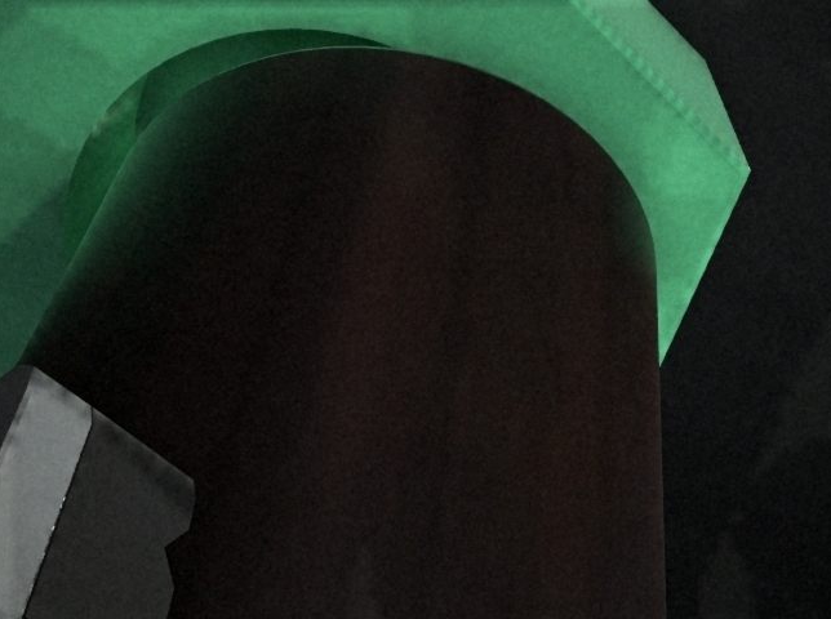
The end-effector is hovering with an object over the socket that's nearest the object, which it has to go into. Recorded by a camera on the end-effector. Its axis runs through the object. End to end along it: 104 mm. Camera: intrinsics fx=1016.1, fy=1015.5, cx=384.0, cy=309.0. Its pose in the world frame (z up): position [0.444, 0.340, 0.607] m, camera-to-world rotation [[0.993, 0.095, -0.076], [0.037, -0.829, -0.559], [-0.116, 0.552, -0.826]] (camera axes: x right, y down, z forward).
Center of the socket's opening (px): (304, 272)
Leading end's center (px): (374, 277)
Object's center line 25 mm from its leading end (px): (344, 406)
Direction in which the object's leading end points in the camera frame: [0.16, -0.73, 0.67]
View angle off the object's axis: 46°
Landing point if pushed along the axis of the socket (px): (385, 232)

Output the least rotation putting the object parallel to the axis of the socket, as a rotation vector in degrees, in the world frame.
[-14, 2, 0]

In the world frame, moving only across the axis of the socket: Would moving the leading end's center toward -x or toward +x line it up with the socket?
-x

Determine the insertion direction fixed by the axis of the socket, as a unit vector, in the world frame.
[0.00, 0.00, -1.00]

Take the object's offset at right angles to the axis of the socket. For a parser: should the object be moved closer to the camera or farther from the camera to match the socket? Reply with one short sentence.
It should be moved farther from the camera.

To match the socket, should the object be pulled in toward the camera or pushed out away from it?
Pushed out

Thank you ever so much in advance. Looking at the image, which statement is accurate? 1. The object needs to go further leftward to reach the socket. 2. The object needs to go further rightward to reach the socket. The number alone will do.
1

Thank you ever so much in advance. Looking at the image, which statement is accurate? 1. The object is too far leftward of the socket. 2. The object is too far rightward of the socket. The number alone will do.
2

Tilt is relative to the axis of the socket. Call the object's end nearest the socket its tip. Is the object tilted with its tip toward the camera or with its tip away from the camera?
It's tilted 14° with its tip toward the camera.

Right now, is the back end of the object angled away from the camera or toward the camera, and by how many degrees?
Away from the camera, 14 degrees

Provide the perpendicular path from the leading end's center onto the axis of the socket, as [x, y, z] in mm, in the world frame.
[-13.6, -9.3, 0.0]

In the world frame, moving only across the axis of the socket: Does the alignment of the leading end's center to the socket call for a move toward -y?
Yes
